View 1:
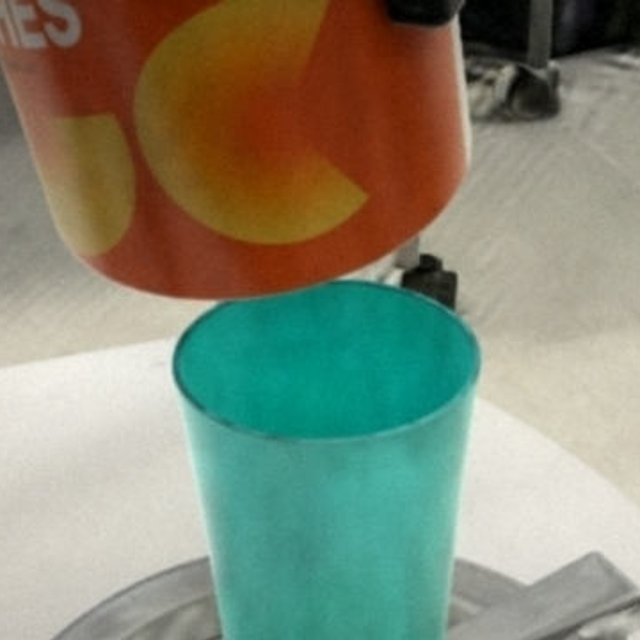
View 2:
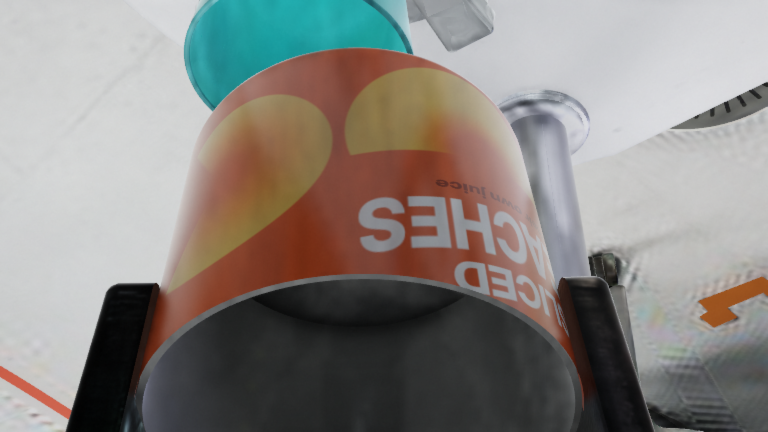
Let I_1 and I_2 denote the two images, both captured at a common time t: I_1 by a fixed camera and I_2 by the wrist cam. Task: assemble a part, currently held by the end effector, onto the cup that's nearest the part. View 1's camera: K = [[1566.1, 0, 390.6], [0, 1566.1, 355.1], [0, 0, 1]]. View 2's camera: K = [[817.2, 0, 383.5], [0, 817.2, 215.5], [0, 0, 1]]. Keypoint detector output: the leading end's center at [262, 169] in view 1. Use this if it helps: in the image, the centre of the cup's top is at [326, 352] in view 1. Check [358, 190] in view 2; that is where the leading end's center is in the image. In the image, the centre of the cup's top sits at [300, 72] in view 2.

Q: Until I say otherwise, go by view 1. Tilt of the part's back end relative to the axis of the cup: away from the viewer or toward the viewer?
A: toward
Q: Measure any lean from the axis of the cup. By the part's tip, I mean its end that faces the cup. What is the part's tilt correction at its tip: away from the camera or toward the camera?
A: The tip needs 9° toward the camera.
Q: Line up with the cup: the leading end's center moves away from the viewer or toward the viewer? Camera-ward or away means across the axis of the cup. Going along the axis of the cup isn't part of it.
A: toward
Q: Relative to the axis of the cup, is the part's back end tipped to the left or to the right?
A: left
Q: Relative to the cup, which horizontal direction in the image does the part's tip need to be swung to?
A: Left
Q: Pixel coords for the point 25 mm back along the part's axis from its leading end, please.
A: [231, 26]
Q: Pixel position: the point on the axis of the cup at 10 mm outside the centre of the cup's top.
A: [325, 297]
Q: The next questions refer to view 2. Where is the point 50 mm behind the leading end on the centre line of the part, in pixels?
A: [360, 401]
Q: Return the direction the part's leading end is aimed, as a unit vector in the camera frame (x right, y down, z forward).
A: [-0.03, -0.66, 0.75]
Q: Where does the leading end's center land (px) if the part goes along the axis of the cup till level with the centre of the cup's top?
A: [363, 94]
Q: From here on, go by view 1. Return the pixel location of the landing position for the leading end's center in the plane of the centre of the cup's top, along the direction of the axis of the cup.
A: [269, 317]
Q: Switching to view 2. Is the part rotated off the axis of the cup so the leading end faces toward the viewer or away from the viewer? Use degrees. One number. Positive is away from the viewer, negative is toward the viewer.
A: 12
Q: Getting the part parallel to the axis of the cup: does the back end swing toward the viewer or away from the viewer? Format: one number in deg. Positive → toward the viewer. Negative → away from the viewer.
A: -12
